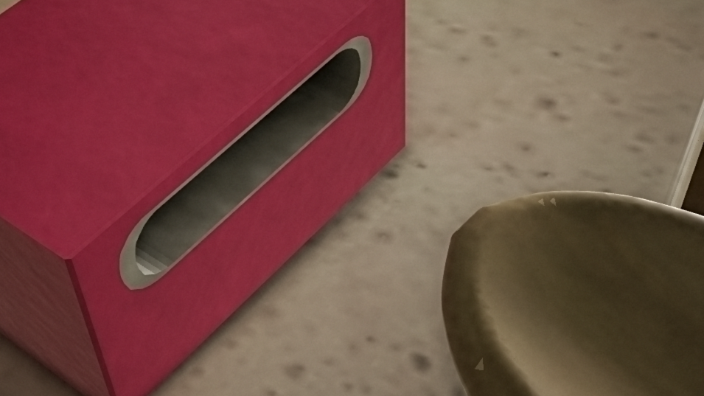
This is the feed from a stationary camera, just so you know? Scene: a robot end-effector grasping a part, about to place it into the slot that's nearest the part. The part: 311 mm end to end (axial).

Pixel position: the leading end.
(463, 225)

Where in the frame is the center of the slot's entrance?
(256, 156)

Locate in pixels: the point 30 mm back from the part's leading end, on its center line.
(631, 347)

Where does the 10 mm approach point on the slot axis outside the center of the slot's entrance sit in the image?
(304, 182)

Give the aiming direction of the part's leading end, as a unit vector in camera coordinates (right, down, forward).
[-0.72, -0.57, 0.38]

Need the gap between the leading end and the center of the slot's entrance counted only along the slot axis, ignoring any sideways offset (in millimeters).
33 mm

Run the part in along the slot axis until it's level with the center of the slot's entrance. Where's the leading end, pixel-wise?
(296, 141)

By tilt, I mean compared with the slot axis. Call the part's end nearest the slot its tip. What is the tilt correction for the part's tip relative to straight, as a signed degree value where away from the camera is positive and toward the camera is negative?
+8°

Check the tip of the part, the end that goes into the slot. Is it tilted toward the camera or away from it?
Toward the camera

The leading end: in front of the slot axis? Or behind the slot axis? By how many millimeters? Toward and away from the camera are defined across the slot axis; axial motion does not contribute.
behind, 9 mm

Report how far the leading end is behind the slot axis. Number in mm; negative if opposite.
9

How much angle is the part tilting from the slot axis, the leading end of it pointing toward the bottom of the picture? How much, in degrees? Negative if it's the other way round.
-9

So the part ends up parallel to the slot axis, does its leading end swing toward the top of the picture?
no
